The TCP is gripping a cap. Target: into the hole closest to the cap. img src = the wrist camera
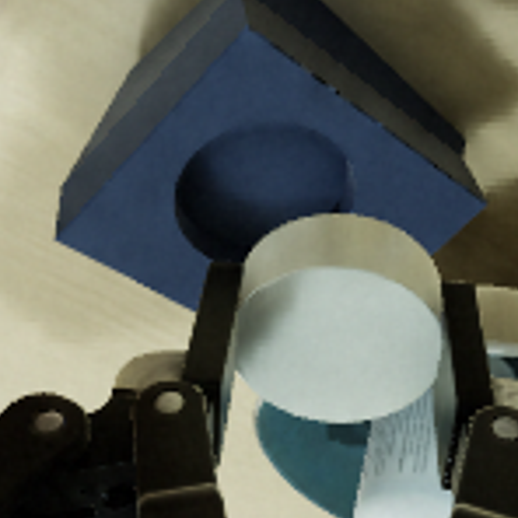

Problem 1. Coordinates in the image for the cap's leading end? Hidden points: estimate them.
(339, 294)
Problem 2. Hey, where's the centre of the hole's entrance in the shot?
(266, 199)
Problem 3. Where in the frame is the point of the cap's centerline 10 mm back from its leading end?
(338, 327)
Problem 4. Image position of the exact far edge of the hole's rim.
(283, 266)
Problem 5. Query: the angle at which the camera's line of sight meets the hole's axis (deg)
37
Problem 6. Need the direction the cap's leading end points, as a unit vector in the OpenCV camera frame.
[0.04, -0.54, 0.84]
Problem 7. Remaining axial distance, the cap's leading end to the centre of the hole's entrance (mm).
35.7 mm
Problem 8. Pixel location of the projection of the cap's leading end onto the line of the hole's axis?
(286, 297)
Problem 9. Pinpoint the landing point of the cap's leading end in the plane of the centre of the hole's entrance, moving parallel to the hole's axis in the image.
(313, 197)
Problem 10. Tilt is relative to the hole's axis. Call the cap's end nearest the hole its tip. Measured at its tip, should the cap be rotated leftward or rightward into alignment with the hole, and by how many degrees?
Leftward, 13°
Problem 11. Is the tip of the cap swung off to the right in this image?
Yes.
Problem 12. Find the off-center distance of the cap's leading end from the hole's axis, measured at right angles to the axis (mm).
11.8
